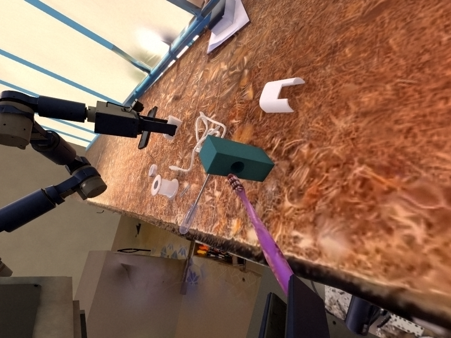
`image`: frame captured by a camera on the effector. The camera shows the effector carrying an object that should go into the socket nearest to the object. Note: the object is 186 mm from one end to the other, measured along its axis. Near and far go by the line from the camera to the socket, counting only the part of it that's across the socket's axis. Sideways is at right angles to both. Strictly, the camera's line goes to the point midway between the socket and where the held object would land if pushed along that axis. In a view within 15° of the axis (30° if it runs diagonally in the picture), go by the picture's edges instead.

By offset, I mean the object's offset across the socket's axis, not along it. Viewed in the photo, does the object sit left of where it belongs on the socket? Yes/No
Yes
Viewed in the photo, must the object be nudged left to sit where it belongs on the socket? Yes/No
No
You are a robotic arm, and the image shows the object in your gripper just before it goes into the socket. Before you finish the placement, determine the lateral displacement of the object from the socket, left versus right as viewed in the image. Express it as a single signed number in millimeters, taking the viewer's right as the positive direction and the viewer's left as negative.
-12.0 mm
